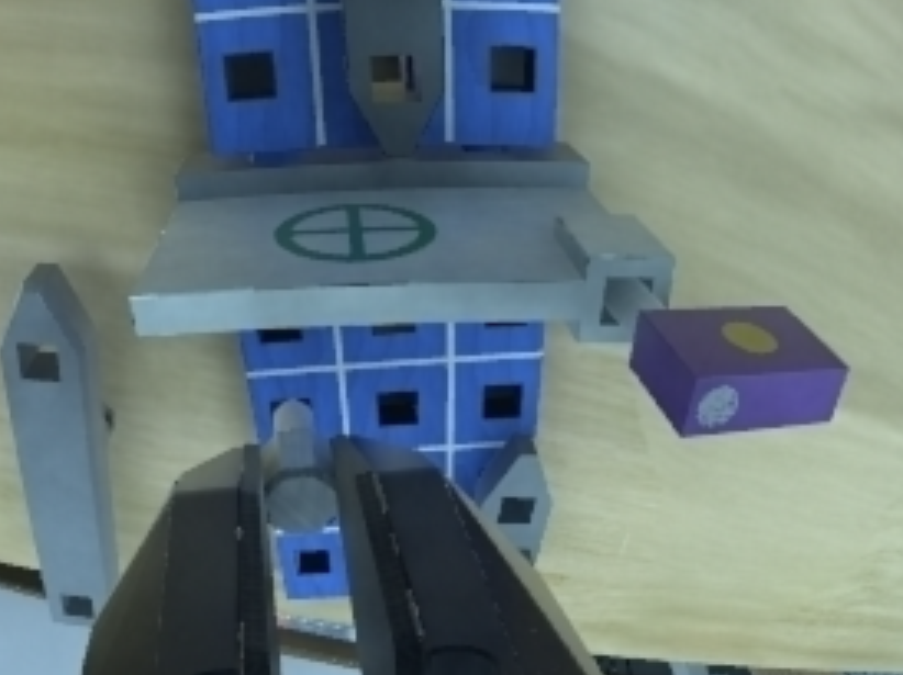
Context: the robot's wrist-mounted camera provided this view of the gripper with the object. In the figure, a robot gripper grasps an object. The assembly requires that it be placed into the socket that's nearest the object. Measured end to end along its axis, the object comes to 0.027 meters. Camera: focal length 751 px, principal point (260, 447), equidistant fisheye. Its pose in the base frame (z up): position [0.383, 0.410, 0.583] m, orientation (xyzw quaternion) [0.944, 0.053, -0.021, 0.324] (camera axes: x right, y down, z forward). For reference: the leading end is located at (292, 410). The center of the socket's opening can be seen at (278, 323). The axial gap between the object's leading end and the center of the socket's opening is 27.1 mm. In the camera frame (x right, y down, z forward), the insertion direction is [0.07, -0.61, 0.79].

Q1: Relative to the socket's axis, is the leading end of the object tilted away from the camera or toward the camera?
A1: Away

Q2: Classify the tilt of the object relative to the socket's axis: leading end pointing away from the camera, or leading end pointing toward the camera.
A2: Away

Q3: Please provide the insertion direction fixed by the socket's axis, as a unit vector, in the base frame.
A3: [0.00, 0.00, -1.00]

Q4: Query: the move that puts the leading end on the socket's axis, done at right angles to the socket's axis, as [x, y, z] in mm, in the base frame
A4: [-3.9, 1.0, 0.0]

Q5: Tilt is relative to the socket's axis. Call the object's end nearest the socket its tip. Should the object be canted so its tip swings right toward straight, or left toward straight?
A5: Right

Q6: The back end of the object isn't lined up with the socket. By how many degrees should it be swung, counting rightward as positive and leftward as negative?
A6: -4°

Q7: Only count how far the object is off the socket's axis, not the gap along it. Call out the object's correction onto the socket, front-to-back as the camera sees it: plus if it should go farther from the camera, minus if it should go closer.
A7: -1.1 mm

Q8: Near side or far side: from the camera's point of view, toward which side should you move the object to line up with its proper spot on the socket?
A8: Near side

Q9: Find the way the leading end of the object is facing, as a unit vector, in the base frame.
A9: [-0.07, -0.12, -0.99]

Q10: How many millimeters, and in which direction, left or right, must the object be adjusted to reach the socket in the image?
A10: 3.8 mm, left
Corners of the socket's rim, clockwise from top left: (255, 307), (296, 303), (301, 339), (261, 342)
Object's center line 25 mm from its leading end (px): (301, 497)
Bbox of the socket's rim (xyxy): [255, 303, 301, 342]
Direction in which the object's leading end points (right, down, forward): [-0.01, -0.51, 0.86]
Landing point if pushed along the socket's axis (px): (298, 330)
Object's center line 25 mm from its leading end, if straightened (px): (285, 514)
